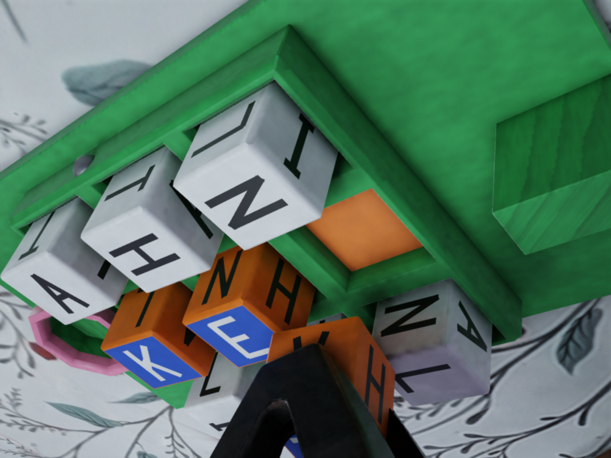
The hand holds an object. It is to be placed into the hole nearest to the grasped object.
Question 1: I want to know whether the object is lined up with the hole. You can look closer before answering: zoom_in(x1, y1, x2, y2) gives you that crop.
zoom_in(170, 100, 520, 450)
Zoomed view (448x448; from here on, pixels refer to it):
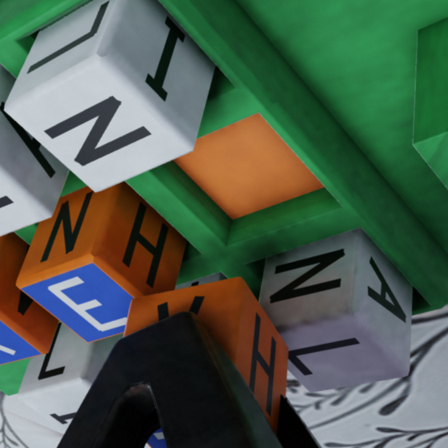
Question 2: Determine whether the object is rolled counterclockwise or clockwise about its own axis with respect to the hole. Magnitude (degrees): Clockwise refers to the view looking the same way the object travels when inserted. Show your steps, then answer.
Across its leading end, its midline runs from (156, 331) to (267, 310)
Matched to the hole, that would run from (163, 338) to (261, 302)
So it's rolled about 12° clockwise
Answer: clockwise, 12 degrees
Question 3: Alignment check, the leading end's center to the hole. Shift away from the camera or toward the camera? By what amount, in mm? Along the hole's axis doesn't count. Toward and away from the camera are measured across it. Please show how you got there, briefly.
Leading end at (210, 321), hole at (241, 185)
Gap along the axis ≈ 17.7 mm
Pushed straight in, it lands at (228, 237)
Its miss has a component of 53.3 px away from the camera
Scale that way ≈ 3.77 px/mm
Offset = 53.3 / 3.77 = 14.1 mm
Answer: toward, 14.1 mm
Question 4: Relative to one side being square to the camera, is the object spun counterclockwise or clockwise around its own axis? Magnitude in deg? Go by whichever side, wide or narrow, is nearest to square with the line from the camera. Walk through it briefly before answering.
Across its leading end, its midline runs from (156, 331) to (267, 310)
Square to the camera, that would run from (149, 312) to (272, 330)
So it's rolled about 30° counterclockwise
Answer: counterclockwise, 30 degrees
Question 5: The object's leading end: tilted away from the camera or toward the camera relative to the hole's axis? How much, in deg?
away, 4 degrees
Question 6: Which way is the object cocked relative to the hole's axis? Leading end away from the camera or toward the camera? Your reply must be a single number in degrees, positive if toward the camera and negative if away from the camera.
-4
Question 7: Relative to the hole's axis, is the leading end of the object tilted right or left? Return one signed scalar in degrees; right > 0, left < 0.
-3
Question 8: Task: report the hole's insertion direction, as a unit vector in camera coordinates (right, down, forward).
[0.20, -0.72, 0.66]
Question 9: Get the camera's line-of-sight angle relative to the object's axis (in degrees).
54 degrees
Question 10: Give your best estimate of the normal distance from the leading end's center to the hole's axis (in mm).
14.1 mm
